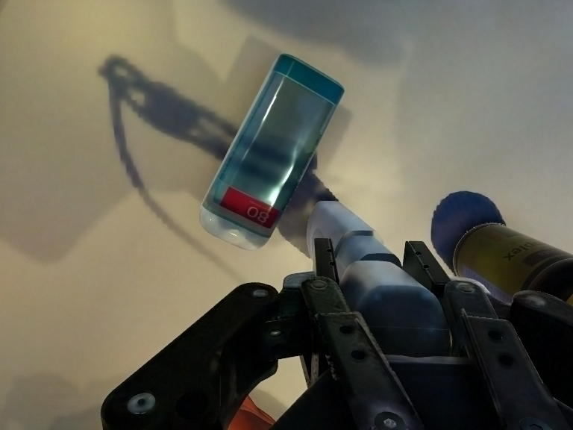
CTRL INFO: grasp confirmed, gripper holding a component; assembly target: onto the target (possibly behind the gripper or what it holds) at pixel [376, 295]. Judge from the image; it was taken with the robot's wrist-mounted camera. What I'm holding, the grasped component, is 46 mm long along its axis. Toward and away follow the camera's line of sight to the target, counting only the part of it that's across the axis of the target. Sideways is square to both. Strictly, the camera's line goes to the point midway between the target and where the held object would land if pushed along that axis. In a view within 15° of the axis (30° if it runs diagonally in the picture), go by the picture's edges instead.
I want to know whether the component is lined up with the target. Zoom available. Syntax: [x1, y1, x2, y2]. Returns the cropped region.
[270, 230, 470, 430]
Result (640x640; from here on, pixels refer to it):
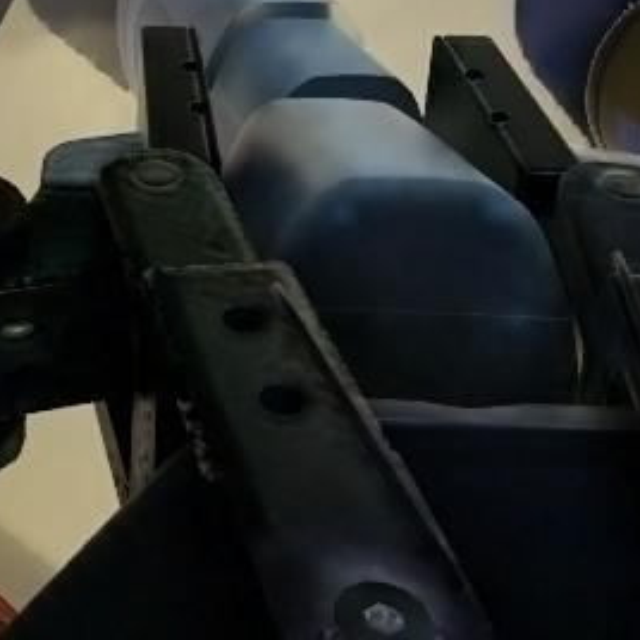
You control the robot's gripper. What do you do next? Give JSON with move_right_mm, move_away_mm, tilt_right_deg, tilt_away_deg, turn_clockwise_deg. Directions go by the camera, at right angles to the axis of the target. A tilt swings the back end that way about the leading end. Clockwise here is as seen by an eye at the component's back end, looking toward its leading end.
{"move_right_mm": 7.2, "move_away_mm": 6.3, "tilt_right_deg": 0, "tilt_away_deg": 14, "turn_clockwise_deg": 0}
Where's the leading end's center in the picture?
[321, 280]
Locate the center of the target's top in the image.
[339, 211]
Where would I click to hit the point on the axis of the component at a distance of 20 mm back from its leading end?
[354, 336]
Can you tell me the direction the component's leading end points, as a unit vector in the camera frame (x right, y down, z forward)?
[0.03, -0.05, 1.00]
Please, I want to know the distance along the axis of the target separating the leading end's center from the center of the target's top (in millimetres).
20.4
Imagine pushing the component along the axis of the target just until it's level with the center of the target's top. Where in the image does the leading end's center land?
[273, 208]
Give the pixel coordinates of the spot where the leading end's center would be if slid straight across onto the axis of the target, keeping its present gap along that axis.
[395, 282]
